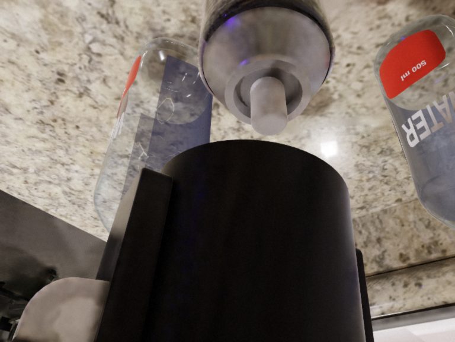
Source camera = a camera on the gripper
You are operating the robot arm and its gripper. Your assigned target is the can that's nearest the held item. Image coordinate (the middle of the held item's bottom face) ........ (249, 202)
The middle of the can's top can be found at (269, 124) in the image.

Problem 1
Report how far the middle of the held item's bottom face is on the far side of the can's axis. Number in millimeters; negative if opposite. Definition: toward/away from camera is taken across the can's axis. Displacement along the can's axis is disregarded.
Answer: -2
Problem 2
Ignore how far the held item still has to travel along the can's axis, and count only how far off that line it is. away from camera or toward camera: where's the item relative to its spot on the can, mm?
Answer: toward camera, 2 mm
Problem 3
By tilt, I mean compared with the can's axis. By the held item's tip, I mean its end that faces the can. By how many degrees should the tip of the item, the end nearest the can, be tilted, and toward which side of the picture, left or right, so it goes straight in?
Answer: 4° to the left
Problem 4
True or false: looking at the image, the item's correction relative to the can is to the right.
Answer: True
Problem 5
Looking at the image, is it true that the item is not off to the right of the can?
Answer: Yes
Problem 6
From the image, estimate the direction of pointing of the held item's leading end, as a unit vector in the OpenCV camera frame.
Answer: [0.09, -0.80, 0.59]
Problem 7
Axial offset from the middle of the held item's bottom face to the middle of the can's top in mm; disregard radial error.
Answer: 31 mm
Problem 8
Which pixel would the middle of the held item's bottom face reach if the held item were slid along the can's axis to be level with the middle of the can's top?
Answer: (248, 121)
